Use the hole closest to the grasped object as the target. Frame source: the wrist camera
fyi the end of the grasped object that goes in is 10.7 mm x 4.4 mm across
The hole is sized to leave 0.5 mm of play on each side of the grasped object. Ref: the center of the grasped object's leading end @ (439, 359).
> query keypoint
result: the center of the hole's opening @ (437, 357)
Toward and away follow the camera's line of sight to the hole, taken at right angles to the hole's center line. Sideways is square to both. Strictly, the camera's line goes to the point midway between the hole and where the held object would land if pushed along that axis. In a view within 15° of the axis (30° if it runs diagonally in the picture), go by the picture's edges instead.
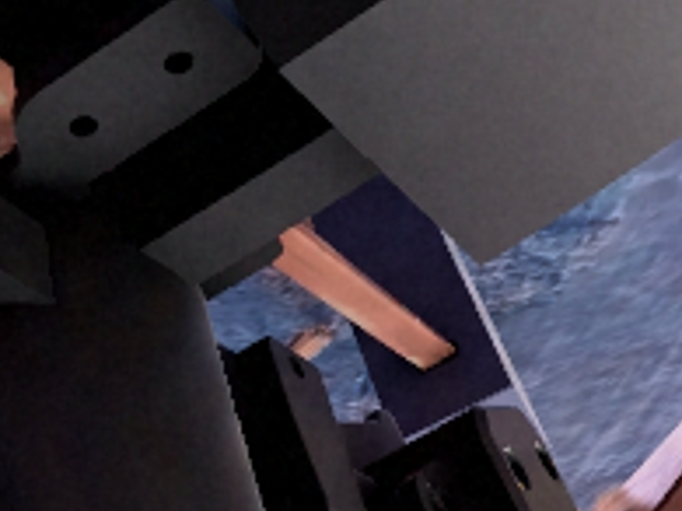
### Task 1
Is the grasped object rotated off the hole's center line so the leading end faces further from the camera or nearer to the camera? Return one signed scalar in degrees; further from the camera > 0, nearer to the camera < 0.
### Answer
+2.1
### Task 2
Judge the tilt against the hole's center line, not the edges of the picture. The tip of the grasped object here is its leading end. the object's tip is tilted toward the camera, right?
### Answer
no
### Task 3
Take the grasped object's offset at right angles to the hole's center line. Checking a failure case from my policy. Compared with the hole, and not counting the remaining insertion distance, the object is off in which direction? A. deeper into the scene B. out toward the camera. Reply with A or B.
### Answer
B
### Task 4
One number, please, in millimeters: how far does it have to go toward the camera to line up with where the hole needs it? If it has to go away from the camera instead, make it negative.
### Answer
-2.3 mm
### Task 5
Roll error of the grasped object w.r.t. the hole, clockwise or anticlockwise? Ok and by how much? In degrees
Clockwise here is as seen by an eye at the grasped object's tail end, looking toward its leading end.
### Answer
0.2 degrees clockwise
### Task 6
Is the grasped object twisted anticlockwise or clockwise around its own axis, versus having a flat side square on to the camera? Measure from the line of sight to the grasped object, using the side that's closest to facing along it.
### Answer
clockwise
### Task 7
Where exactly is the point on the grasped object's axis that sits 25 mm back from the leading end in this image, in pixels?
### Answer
(401, 329)
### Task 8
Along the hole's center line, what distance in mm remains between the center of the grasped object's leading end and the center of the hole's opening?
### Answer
1.9 mm
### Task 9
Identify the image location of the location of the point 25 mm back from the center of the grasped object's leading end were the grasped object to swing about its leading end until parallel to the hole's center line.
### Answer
(411, 317)
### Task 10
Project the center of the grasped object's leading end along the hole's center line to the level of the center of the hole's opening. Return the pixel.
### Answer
(441, 362)
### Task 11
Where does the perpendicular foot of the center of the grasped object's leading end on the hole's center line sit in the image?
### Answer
(435, 354)
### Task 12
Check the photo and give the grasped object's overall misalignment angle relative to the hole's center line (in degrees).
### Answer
9.3
